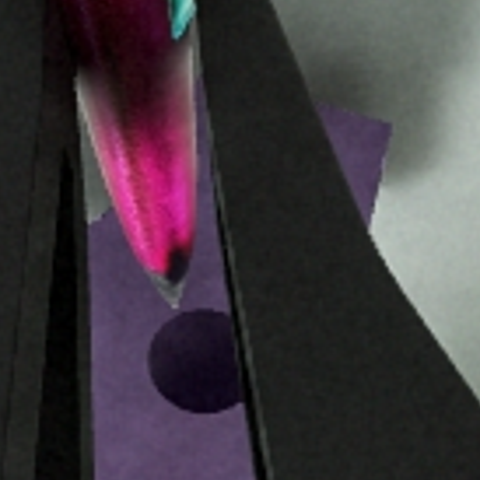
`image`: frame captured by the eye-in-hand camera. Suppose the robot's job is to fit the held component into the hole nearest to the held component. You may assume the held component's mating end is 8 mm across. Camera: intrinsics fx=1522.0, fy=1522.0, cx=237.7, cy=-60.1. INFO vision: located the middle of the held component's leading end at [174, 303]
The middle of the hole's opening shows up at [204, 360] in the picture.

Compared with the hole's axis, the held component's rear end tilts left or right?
Left
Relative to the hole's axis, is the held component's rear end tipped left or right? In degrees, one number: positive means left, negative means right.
3.9
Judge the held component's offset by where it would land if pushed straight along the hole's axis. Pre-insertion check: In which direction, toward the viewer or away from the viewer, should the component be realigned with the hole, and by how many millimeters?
Toward the viewer, 3.4 mm
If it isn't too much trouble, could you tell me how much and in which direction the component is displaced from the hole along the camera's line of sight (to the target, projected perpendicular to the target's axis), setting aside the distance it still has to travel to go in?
3.4 mm away from the camera
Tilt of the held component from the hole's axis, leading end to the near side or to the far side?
Far side
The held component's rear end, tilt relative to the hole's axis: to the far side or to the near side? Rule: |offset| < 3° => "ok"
Near side
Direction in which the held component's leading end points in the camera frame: [0.02, 0.50, 0.86]
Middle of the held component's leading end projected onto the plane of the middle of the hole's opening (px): [172, 331]
